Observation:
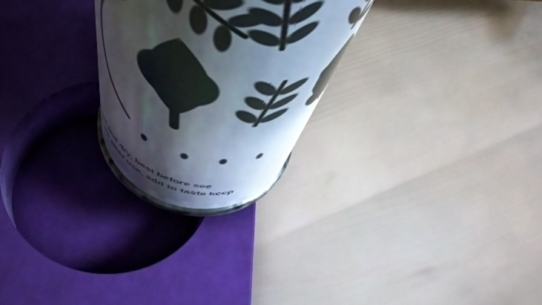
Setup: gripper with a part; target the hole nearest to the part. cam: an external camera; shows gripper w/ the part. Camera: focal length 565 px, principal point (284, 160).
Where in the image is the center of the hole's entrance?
(113, 171)

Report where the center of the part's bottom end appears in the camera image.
(198, 127)

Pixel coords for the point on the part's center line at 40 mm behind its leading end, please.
(221, 29)

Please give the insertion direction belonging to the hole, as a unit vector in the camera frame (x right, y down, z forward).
[-0.29, 0.35, 0.89]

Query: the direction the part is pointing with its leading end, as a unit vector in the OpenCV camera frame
[-0.25, 0.46, 0.86]

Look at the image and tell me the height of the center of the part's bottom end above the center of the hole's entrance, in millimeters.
5 mm

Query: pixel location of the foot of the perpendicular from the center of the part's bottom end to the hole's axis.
(113, 165)

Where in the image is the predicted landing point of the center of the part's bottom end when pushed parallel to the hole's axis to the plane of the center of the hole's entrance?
(196, 134)

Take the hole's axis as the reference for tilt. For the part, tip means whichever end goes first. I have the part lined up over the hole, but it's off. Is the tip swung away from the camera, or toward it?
Toward the camera.

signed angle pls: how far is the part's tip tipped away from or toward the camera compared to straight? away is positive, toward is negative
-6°

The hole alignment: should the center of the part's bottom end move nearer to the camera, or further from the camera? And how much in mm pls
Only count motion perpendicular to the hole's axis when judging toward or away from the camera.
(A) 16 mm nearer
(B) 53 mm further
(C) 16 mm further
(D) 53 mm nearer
A

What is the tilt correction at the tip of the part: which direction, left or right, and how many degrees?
Left, 3°

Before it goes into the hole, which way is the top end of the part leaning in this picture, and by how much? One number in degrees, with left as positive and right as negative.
3°

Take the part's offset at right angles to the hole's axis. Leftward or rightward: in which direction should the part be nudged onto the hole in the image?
Leftward

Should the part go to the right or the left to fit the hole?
It should go to the left.

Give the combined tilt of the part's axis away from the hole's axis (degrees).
7°
